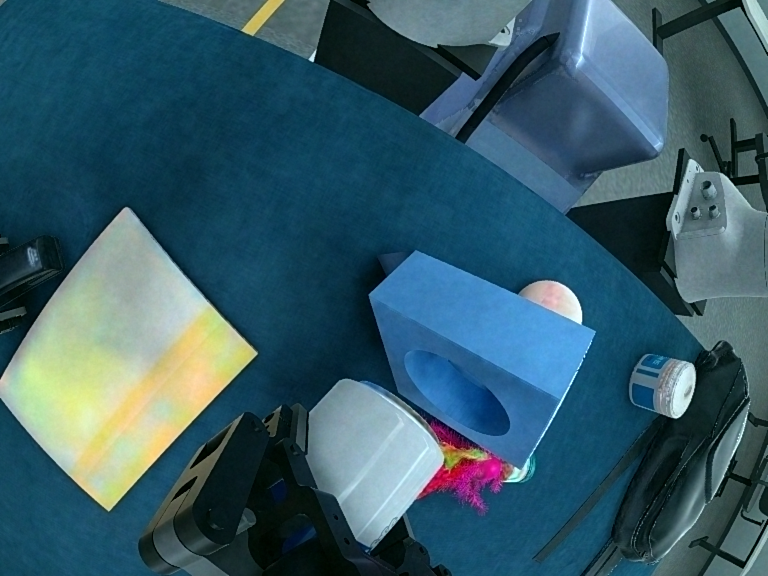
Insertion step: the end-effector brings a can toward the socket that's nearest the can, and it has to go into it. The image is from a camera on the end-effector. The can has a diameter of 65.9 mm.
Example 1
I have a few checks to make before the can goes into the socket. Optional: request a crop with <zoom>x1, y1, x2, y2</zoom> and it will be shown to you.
<zoom>260, 220, 580, 540</zoom>
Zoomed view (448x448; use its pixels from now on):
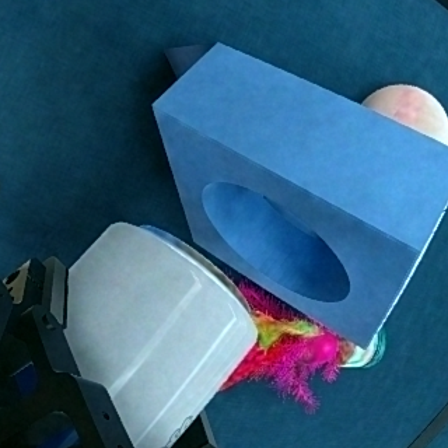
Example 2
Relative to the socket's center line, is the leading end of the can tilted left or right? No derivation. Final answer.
Left
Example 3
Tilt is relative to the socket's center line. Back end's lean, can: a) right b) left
a
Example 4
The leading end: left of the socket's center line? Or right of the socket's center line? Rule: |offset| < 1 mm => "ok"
Left
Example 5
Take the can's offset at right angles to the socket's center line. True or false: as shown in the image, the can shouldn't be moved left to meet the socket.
True
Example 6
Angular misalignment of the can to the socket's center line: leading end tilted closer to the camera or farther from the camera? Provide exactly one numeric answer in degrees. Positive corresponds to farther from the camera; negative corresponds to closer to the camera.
0
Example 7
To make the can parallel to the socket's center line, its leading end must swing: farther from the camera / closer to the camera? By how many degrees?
0°
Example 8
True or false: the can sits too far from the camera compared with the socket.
False
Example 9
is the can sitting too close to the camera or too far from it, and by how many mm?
too close to the camera, 11 mm
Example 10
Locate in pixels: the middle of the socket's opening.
x=272, y=246
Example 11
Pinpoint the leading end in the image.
x=194, y=270
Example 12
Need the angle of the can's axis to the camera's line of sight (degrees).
77
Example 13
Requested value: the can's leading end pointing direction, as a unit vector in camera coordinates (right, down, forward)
[0.63, -0.64, 0.44]
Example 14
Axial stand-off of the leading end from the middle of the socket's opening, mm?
30 mm
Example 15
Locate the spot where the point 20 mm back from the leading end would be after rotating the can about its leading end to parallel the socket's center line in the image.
x=157, y=312
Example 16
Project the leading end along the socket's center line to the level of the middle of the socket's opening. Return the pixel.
x=245, y=211
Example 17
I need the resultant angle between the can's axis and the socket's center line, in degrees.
2
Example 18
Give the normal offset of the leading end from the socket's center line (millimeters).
20
